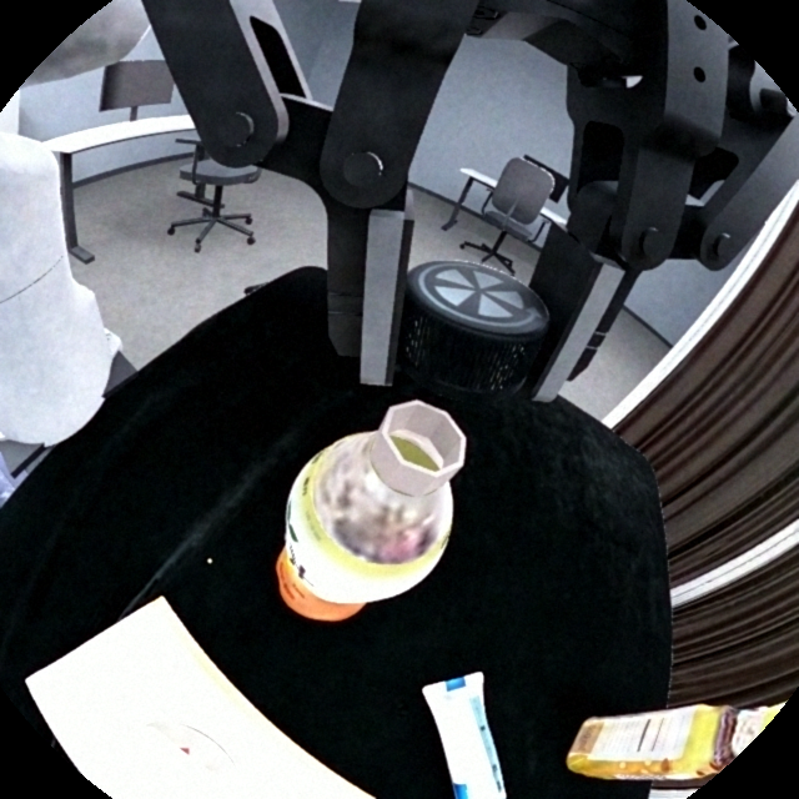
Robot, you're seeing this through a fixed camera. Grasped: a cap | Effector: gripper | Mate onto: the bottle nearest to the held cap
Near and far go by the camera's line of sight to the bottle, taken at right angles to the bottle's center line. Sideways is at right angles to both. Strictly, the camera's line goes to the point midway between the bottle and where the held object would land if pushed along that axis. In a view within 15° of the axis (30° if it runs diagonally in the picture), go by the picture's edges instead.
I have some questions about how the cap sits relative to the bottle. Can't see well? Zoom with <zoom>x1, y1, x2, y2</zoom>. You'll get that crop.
<zoom>340, 260, 630, 550</zoom>
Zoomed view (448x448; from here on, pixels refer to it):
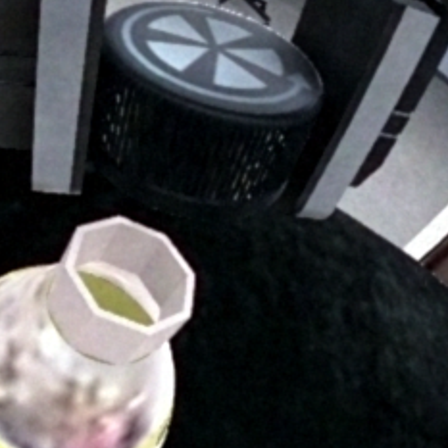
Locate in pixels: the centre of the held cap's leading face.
[186, 141]
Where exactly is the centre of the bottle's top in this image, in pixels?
[133, 271]
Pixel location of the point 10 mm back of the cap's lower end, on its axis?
[204, 86]
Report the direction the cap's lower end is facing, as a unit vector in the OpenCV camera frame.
[-0.13, 0.67, 0.73]
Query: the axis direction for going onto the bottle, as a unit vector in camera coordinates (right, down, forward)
[-0.34, 0.64, 0.69]
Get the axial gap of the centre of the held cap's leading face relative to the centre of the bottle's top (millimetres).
27.5 mm
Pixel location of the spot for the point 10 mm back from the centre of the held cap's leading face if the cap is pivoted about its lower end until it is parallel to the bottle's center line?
[218, 89]
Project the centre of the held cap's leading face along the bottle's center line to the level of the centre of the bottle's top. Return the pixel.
[118, 252]
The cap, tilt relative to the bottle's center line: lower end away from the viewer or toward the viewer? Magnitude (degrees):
Away, 6 degrees
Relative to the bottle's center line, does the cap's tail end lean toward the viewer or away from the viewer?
Toward
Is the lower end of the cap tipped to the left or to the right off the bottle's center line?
Right
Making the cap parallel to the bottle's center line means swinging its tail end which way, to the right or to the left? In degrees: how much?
Right, 11 degrees
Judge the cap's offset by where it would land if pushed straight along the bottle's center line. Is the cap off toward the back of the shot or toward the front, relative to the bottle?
Toward the back
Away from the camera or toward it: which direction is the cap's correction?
Toward the camera.
